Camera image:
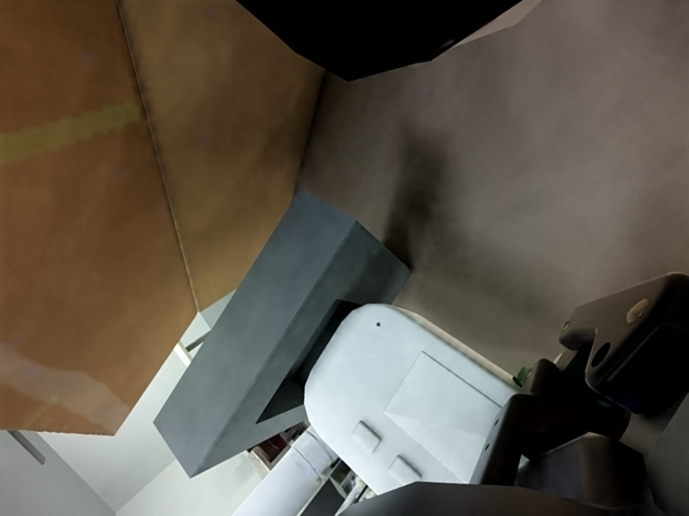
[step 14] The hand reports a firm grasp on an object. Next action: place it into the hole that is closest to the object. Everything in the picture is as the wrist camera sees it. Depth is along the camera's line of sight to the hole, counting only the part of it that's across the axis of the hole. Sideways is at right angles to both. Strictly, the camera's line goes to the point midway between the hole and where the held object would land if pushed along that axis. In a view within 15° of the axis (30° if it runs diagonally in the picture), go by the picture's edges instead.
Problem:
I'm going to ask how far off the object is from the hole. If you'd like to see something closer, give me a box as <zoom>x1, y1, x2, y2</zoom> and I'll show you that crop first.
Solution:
<zoom>160, 106, 570, 516</zoom>
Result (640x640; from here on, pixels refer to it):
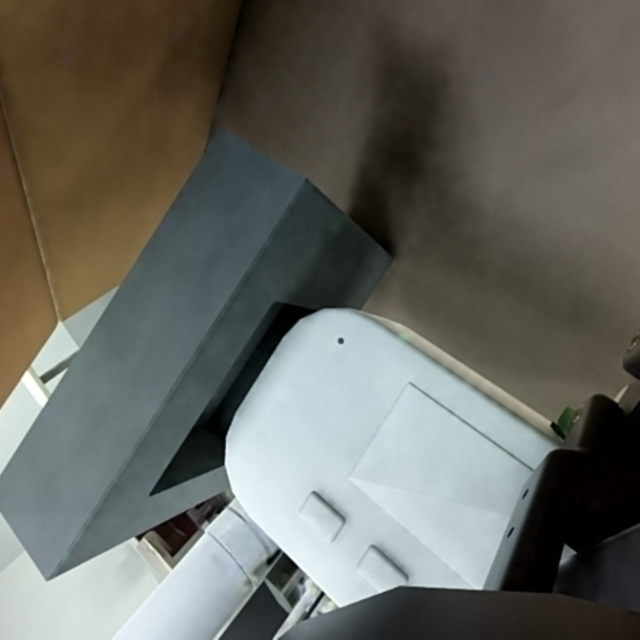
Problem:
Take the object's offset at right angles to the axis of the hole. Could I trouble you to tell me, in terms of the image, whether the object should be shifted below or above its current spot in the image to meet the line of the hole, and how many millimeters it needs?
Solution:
Below, 14.3 mm
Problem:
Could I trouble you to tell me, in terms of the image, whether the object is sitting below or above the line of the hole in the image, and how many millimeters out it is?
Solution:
Above, 14.3 mm
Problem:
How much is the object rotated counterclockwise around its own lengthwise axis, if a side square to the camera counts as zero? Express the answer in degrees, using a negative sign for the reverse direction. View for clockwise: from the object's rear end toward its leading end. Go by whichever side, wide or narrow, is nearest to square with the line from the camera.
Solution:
15
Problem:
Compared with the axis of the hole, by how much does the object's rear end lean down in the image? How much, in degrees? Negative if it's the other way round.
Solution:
-1
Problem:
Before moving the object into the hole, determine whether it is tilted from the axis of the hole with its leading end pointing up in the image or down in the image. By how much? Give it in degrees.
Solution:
Down, 1 degree
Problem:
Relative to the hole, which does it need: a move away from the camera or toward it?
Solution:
toward
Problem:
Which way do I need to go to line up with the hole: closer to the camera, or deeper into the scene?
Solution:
Closer to the camera.
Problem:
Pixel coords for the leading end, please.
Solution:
(293, 371)
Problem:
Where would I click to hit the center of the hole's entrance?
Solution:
(255, 392)
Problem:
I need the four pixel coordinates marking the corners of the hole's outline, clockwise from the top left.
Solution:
(274, 300), (335, 314), (242, 457), (146, 498)
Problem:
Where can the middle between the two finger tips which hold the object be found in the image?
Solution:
(522, 552)
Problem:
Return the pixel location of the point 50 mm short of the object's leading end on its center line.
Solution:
(411, 464)
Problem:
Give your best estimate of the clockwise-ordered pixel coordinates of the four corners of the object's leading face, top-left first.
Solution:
(294, 316), (346, 325), (292, 410), (221, 432)
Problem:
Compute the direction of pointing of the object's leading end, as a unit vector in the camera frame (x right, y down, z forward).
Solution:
[-0.76, -0.49, 0.43]
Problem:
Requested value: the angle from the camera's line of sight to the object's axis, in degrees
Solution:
74 degrees
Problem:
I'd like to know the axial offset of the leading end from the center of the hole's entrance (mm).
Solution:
5.2 mm
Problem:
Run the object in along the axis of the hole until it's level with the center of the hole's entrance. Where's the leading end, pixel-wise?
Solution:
(282, 362)
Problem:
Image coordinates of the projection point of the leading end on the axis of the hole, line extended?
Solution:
(266, 401)
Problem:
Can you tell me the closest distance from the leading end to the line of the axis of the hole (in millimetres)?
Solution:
14.6 mm
